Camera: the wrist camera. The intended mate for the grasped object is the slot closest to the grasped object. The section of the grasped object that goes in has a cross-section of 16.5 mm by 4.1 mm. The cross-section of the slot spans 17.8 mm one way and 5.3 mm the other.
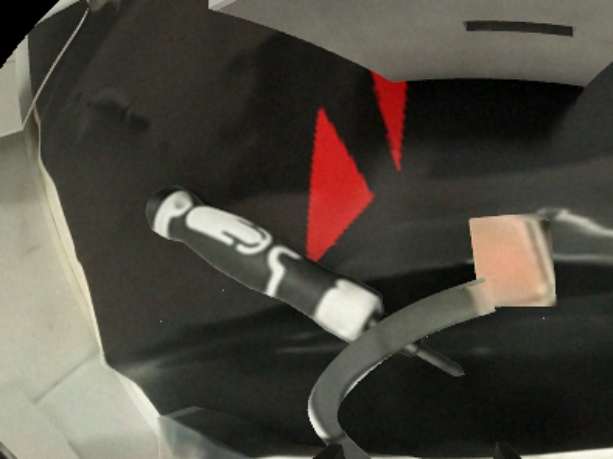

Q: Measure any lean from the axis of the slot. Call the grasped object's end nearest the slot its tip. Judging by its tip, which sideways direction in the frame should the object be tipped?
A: Left
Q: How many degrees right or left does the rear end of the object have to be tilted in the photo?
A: 1.6° right.
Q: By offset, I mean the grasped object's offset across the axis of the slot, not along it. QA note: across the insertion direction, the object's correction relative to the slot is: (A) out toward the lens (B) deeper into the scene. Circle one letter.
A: A
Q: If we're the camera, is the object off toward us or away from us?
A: away from us
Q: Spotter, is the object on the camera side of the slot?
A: No
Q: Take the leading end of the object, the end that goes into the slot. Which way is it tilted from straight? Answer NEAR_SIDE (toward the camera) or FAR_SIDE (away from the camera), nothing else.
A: NEAR_SIDE
